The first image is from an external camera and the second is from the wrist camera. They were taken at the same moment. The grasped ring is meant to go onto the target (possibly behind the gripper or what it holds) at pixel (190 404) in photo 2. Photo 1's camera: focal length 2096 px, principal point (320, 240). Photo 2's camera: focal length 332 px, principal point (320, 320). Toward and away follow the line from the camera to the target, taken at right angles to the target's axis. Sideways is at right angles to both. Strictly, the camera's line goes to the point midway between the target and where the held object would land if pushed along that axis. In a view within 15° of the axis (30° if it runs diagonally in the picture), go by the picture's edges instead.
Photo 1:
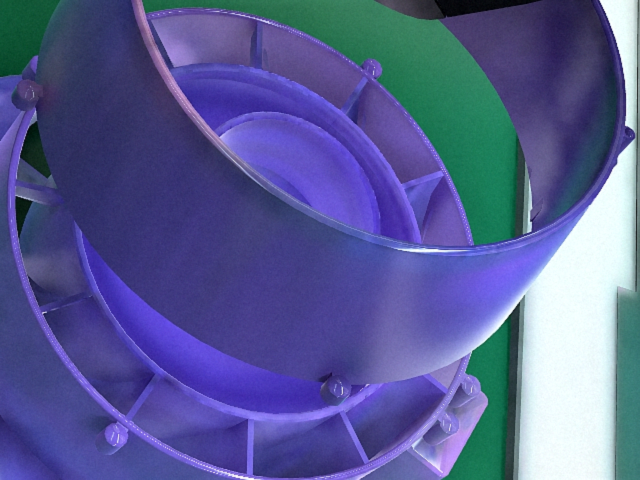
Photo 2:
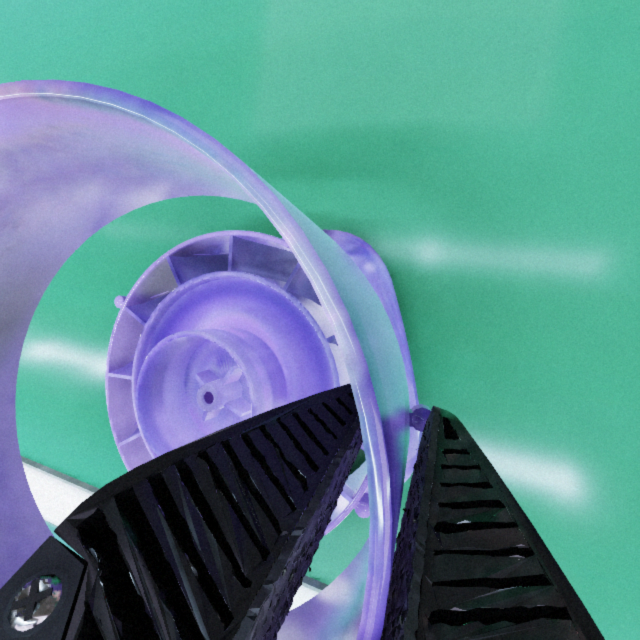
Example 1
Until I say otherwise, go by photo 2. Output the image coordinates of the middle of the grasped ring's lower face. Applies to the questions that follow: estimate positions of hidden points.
(183, 405)
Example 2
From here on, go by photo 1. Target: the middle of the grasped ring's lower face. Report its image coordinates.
(298, 141)
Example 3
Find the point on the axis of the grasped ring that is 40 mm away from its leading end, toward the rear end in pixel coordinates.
(369, 40)
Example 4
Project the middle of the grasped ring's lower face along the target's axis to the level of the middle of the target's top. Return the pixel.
(271, 167)
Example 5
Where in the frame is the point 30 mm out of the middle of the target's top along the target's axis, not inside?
(347, 151)
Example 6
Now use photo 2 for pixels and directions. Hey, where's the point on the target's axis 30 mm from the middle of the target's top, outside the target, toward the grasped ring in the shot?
(108, 433)
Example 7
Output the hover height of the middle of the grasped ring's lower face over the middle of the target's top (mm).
14.3 mm
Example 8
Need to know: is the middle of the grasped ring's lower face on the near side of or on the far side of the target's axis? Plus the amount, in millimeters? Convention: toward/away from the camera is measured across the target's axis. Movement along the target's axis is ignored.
Near side, 10.3 mm
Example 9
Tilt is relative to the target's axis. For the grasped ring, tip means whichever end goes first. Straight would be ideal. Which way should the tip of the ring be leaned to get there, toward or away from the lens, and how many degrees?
Toward the lens, 8°
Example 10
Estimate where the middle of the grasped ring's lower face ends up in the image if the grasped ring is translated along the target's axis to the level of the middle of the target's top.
(214, 394)
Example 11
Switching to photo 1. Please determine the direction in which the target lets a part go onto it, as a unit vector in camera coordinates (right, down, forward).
[-0.45, 0.39, 0.80]
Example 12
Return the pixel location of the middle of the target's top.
(288, 205)
